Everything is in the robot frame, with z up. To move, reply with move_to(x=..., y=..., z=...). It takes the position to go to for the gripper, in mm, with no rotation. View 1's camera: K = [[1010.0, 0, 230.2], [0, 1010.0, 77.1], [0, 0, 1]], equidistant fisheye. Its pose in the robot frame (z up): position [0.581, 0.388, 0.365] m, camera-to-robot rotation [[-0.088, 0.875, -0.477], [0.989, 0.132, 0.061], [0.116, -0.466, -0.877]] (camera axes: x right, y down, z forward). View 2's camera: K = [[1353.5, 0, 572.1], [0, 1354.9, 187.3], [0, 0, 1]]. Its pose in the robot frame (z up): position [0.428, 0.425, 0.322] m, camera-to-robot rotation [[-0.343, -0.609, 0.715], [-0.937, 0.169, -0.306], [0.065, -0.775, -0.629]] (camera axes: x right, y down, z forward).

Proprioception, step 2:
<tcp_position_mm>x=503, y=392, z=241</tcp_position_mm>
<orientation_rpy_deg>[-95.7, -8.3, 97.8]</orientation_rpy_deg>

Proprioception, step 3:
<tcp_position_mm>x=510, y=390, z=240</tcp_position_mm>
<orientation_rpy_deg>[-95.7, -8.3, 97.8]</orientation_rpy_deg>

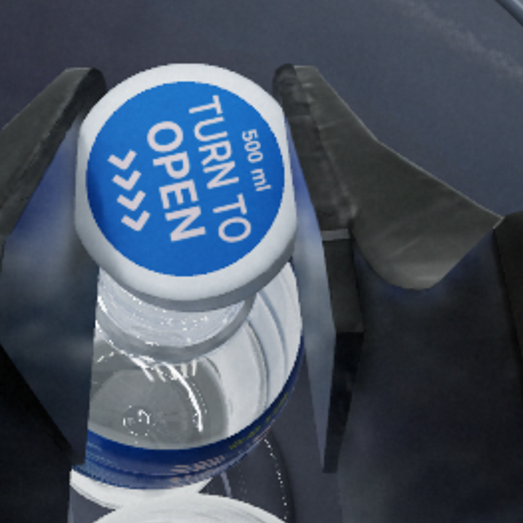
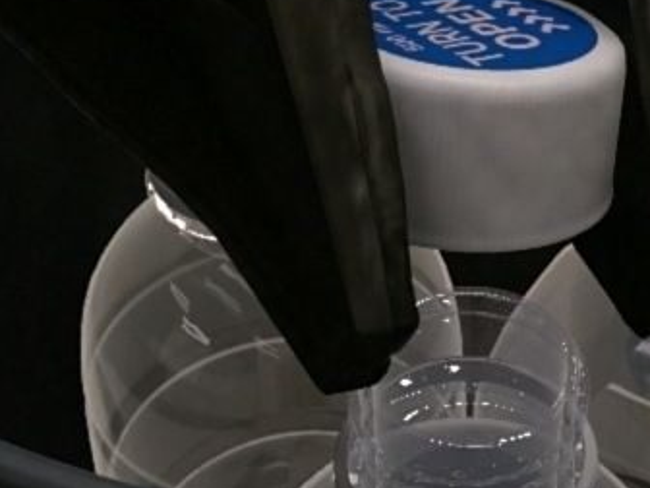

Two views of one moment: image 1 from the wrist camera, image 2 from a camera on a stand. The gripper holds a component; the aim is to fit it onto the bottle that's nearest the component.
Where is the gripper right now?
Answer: x=510, y=390, z=240
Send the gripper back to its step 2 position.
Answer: move_to(x=503, y=392, z=241)
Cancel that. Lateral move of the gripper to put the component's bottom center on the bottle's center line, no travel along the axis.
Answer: move_to(x=508, y=389, z=240)
